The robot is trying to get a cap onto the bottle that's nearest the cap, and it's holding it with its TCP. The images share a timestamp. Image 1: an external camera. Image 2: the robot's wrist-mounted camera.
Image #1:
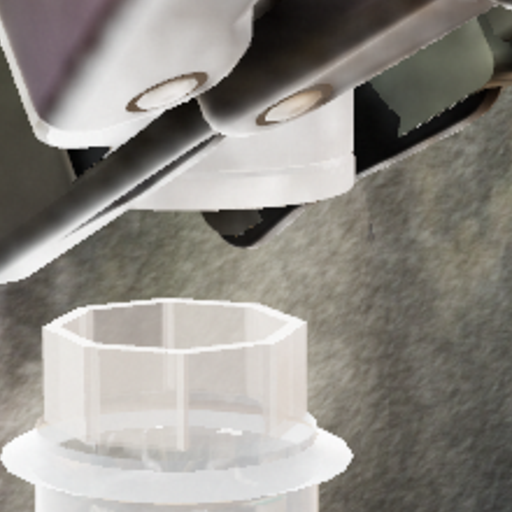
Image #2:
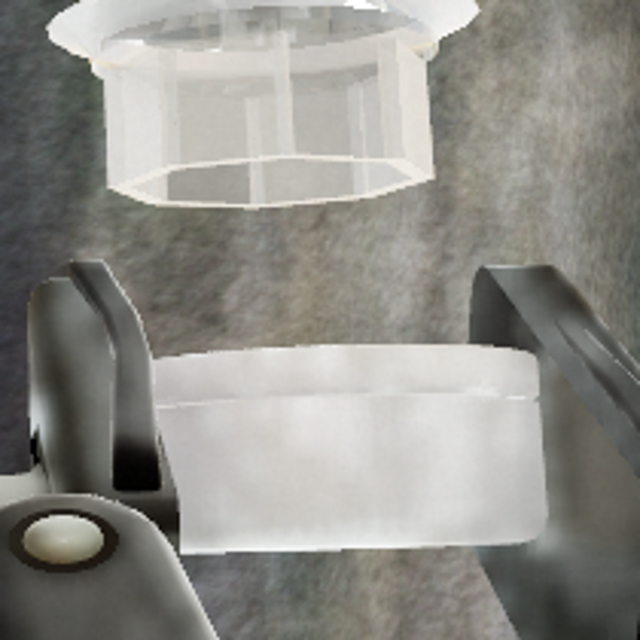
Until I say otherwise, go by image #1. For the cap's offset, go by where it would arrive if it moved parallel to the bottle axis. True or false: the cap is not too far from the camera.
True
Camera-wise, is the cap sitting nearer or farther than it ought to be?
nearer
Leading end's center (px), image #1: (188, 184)
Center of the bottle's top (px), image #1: (173, 324)
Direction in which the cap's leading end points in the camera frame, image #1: [0.01, 0.99, 0.11]
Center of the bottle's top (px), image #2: (272, 183)
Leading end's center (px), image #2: (324, 364)
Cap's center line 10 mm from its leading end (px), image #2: (332, 514)
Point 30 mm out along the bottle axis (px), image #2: (298, 618)
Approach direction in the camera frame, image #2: [-0.04, -0.96, 0.27]
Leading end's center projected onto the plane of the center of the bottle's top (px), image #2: (312, 173)
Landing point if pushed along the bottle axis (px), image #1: (189, 334)
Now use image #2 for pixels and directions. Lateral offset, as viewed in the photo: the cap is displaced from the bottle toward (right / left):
Right
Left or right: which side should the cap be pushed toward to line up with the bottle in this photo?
left
